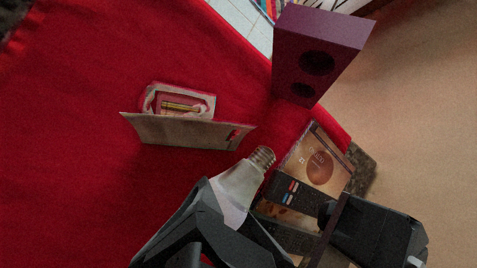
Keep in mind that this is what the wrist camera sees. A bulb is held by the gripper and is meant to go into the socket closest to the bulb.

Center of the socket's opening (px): (302, 90)
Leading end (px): (270, 149)
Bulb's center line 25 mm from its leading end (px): (255, 165)
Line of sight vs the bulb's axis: 80.5°
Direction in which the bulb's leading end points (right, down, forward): [0.68, -0.72, 0.09]
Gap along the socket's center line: 80 mm
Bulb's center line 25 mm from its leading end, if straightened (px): (260, 168)

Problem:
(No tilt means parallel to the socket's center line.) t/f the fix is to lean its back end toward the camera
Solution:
false

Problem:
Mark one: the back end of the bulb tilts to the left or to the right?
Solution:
left

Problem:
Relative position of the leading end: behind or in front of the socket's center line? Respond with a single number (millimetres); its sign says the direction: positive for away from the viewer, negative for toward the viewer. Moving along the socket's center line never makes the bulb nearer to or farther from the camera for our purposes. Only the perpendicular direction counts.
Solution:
0
